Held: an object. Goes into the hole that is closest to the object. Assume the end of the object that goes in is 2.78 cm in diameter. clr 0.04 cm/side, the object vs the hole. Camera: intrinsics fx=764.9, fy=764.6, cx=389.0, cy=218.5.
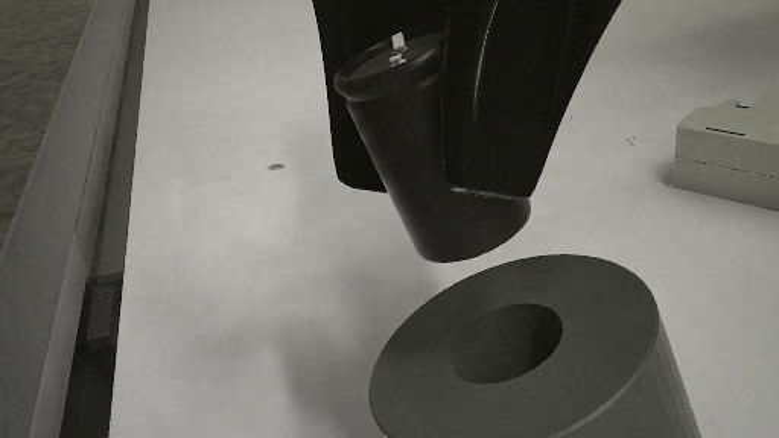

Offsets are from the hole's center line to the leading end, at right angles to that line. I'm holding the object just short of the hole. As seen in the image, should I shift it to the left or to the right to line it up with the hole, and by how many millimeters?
To the left, 4.1 mm
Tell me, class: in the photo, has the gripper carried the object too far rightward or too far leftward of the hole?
It has carried it too far rightward.
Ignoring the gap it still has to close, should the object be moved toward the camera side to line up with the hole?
Yes
